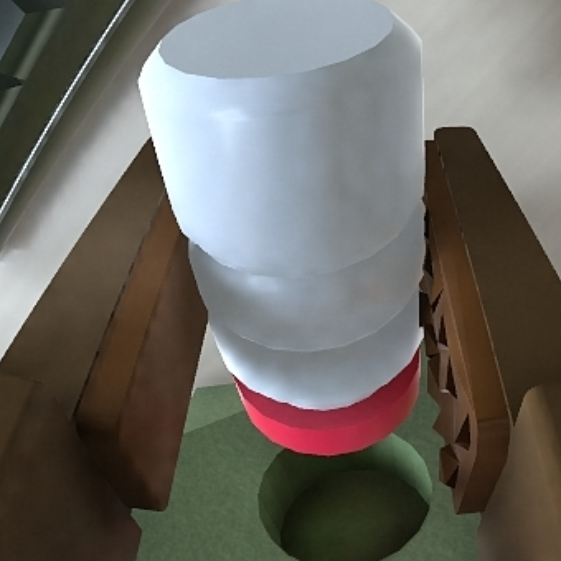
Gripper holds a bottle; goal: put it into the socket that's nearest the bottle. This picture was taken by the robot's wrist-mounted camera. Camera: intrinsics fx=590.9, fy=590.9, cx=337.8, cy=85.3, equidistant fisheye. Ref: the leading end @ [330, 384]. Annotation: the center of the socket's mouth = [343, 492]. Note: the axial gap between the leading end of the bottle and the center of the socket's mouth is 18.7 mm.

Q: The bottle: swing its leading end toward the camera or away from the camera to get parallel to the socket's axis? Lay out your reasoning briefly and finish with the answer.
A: If it were straight, the bottle would be seen about 39° from end-on
It's seen about 36° from end-on
Its tail end leans 39 - 36 = 3° toward the camera, so its leading end points away from the camera
Answer: Toward

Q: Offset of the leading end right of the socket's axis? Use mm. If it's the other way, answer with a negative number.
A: +2.2

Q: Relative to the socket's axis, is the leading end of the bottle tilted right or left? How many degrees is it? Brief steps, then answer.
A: Leading end at [330, 384]
30 mm back along its center line: [297, 180]
If it were straight, that would be at [280, 173]
The difference has a component of 14.3 px right
At about 11.43 px/mm, that's 14.3 / 11.43 = 1.3 mm
Its tail end leans asin(1.3 / 30) = 2° that way, so its leading end points left
Answer: Left, 2°

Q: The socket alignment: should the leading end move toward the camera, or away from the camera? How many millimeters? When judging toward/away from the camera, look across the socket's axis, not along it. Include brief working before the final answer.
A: Leading end at [330, 384], socket at [343, 492]
Gap along the axis ≈ 18.7 mm
Pushed straight in, it lands at [350, 460]
Its miss has a component of 29.3 px away from the camera
Scale that way ≈ 5.96 px/mm
Offset = 29.3 / 5.96 = 4.9 mm
Answer: Toward, 4.9 mm

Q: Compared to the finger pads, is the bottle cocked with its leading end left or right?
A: Right
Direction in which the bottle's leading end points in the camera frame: [0.09, 0.90, 0.43]
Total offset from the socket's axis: 5.4 mm
